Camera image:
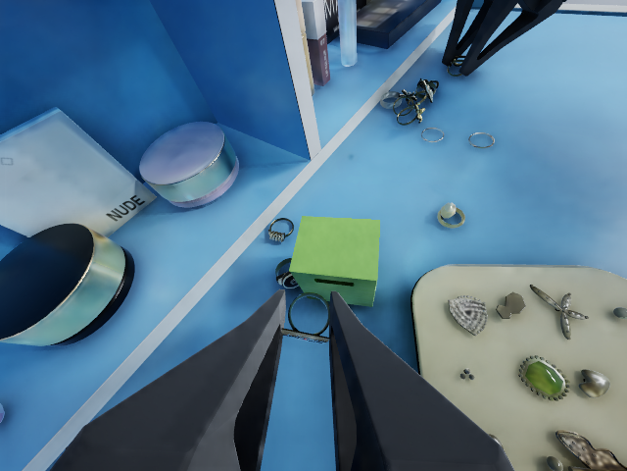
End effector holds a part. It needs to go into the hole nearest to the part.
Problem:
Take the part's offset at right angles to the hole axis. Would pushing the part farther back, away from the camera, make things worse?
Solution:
No
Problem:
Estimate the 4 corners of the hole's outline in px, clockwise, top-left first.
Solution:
(313, 278), (354, 282), (354, 286), (315, 282)
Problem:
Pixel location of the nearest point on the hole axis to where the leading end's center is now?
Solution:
(331, 299)
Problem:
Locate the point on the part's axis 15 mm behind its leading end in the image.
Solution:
(307, 325)
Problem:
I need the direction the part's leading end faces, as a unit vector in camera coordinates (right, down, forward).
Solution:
[0.18, -0.86, 0.48]
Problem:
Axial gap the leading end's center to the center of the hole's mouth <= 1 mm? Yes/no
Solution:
no
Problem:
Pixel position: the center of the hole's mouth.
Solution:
(334, 282)
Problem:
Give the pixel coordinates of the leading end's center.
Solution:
(313, 293)
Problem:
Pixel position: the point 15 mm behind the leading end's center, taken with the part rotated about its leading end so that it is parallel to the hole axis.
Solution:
(307, 325)
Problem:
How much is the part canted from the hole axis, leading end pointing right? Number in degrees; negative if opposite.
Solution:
0
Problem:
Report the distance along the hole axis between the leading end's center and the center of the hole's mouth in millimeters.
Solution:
9.1 mm
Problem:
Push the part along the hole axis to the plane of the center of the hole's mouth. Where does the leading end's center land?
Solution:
(316, 275)
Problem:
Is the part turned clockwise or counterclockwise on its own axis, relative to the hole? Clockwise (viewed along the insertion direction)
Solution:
clockwise
